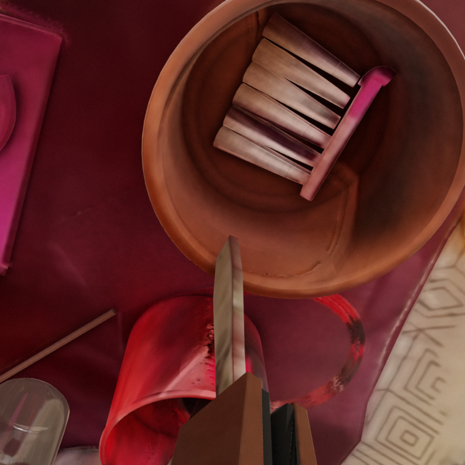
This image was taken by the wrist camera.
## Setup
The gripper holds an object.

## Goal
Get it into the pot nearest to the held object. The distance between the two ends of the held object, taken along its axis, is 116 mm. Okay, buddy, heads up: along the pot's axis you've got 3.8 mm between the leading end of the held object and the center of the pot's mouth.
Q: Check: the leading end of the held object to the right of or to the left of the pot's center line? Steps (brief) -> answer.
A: Leading end at (226, 248), pot at (307, 162)
Gap along the axis ≈ 3.8 mm
Pushed straight in, it lands at (226, 244)
Its miss has a component of 96.5 px left
Scale that way ≈ 2.52 px/mm
Offset = 96.5 / 2.52 = 38.3 mm
Answer: left
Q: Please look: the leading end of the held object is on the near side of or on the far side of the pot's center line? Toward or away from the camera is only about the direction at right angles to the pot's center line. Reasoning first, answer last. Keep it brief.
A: Leading end at (226, 248), pot at (307, 162)
Gap along the axis ≈ 3.8 mm
Pushed straight in, it lands at (226, 244)
Its miss has a component of 60.2 px to the far side
Scale that way ≈ 2.3 px/mm
Offset = 60.2 / 2.3 = 26.2 mm
Answer: far side
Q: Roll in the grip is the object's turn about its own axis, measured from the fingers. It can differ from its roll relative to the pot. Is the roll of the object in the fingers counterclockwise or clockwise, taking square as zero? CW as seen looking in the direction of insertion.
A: counterclockwise
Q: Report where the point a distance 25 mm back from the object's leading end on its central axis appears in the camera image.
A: (227, 280)
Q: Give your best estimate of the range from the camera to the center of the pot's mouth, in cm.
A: 19.6 cm
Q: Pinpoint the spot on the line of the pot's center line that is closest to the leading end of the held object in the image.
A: (308, 165)
